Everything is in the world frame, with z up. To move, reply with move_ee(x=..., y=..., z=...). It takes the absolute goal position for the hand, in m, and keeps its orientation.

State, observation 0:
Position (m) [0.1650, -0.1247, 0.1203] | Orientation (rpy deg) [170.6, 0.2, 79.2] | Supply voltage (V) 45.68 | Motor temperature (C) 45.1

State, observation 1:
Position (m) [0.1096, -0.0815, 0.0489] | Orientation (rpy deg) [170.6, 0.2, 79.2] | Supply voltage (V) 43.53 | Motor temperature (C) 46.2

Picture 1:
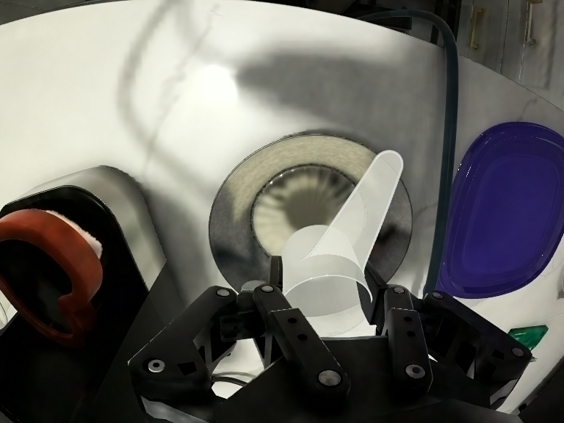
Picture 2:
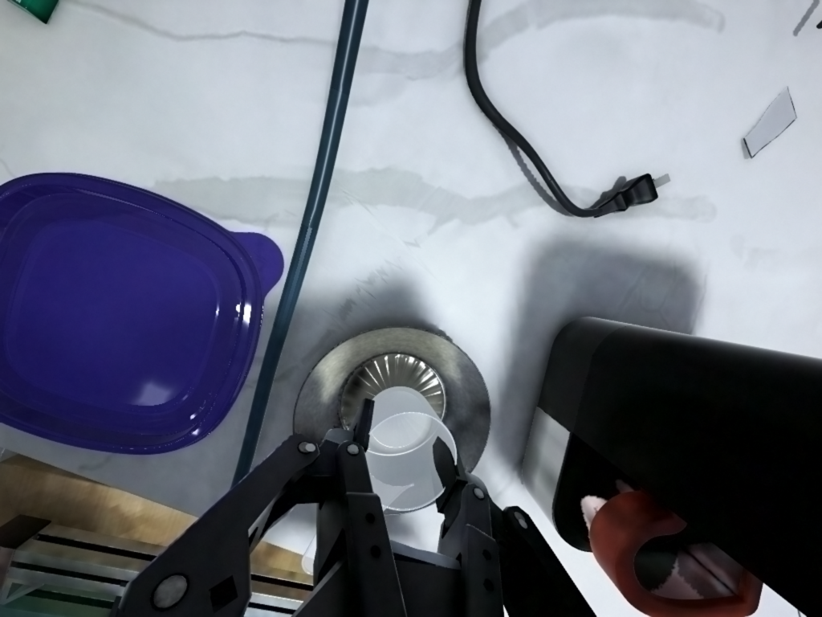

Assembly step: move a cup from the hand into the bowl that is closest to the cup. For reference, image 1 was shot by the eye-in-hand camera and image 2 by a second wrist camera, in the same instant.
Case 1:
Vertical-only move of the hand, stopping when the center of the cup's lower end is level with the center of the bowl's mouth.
move_ee(x=0.1096, y=-0.0815, z=0.0444)
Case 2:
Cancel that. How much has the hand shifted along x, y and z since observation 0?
[-0.0554, 0.0432, -0.0714]
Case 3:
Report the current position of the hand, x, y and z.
[0.1096, -0.0815, 0.0489]
